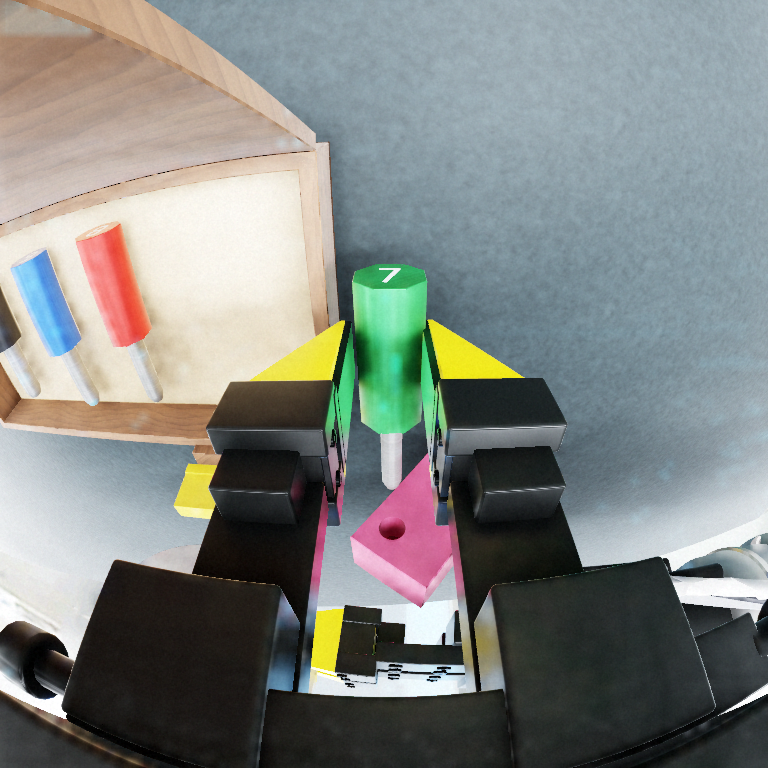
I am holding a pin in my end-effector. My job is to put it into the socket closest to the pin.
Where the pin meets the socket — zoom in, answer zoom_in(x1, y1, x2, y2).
zoom_in(300, 400, 480, 580)
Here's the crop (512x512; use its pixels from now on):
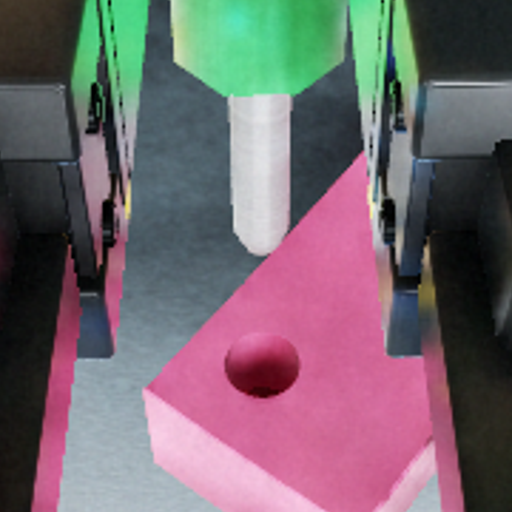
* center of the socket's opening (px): (262, 364)
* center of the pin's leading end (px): (261, 243)
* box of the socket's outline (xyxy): [224, 332, 300, 398]
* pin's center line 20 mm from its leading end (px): (260, 136)
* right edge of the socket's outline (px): (300, 365)
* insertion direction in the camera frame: [0.00, 0.76, 0.65]
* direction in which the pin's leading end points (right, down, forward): [0.02, 0.81, 0.59]
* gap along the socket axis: 17 mm
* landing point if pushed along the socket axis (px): (259, 310)
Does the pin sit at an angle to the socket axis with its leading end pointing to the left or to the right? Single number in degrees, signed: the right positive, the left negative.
1
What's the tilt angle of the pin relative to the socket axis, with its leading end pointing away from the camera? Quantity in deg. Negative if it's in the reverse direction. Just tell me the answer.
-4
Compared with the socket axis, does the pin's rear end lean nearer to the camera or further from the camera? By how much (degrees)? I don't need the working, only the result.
4° further
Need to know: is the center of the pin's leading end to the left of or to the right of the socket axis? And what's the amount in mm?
1 mm left
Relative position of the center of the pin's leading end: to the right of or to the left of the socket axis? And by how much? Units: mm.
1 mm left
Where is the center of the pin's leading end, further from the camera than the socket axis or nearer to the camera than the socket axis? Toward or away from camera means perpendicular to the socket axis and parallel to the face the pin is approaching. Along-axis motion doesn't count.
further
